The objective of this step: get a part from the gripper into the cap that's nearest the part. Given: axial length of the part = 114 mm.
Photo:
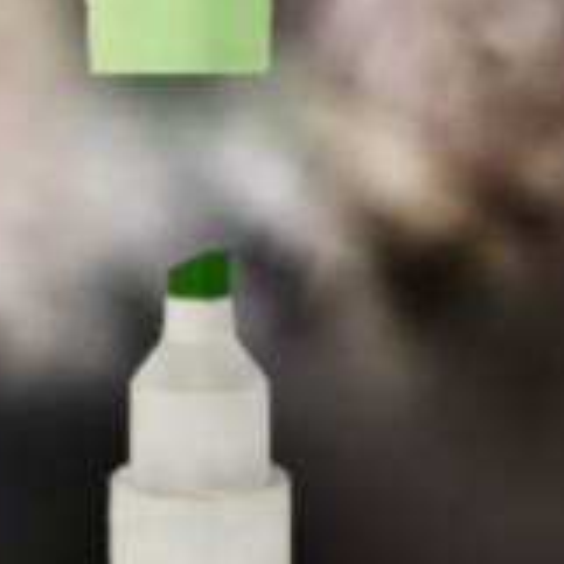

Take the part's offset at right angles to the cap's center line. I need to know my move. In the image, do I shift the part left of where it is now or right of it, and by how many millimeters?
Left of it, 1.9 mm
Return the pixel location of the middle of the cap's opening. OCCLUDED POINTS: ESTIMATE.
[179, 72]
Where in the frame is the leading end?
[203, 249]
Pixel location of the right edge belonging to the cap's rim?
[249, 71]
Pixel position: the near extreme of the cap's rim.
[179, 72]
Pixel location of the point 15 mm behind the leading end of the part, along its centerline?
[204, 408]
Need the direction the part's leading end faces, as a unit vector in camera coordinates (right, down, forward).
[-0.01, -0.99, -0.15]
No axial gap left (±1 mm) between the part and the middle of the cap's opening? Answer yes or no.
No
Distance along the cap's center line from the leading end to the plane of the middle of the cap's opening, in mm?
16.3 mm
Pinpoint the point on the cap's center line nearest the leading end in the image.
[182, 240]
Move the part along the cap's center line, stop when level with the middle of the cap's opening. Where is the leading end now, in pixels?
[200, 71]
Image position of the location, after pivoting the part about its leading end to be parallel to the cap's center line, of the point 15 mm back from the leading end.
[205, 408]
